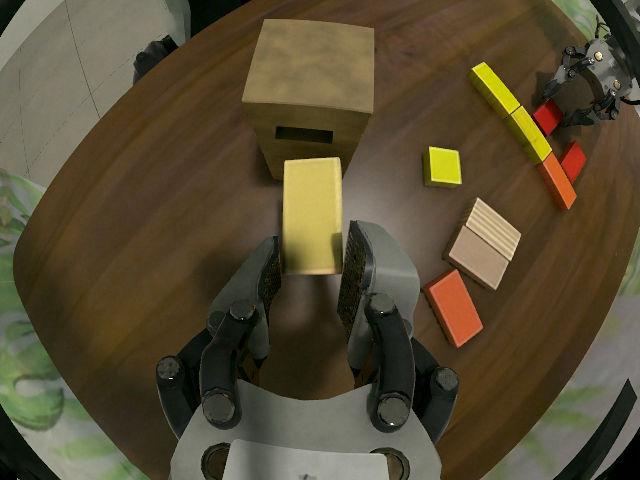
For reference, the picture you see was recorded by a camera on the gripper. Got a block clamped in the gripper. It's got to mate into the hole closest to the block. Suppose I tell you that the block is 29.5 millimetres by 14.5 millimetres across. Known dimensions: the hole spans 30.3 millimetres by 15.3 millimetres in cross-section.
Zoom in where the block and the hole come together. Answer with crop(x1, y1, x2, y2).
crop(190, 110, 390, 310)
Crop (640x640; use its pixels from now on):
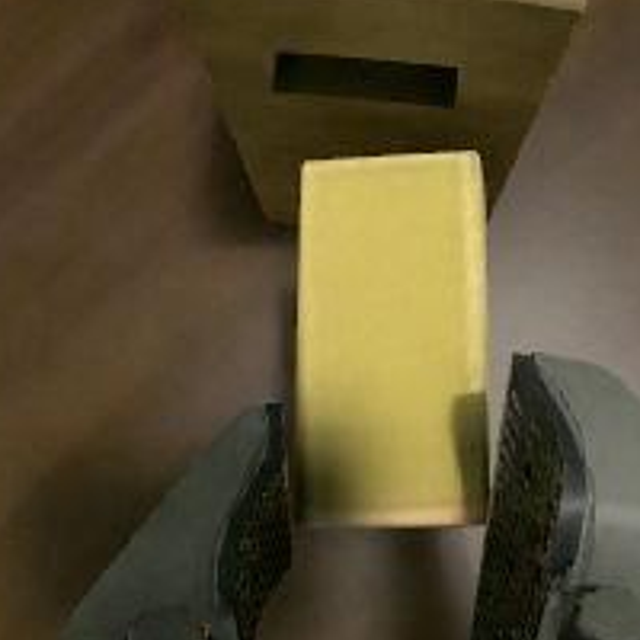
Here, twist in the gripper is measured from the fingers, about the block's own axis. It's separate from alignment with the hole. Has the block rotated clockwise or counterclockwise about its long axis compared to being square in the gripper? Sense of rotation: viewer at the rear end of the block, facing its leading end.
Counterclockwise
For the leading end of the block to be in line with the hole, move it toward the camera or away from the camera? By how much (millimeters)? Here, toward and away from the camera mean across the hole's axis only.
Toward, 16.5 mm
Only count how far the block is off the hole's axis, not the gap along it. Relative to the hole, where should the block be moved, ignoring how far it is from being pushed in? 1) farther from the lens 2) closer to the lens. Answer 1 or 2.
2
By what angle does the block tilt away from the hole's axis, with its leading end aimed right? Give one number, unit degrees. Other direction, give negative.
-5
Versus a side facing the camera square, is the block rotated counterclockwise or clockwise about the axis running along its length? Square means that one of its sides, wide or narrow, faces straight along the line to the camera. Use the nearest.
Counterclockwise
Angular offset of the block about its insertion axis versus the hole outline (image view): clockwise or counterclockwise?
counterclockwise
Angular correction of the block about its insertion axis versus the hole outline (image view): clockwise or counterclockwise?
clockwise
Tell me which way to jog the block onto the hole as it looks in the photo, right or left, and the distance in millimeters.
Left, 7.1 millimeters
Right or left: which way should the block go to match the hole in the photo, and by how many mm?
Left, 7.1 mm
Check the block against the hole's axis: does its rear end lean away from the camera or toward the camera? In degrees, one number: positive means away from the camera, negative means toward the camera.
-4
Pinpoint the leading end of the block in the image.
(395, 170)
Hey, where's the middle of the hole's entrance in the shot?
(362, 79)
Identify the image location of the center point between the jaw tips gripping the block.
(391, 420)
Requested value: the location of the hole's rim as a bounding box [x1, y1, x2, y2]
[260, 50, 463, 108]
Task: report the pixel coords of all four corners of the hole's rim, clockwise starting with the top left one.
(260, 50), (463, 68), (454, 108), (271, 92)
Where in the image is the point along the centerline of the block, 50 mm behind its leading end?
(395, 465)
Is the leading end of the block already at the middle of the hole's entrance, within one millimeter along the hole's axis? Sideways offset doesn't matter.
No
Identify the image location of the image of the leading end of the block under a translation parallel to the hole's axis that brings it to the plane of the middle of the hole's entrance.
(400, 123)
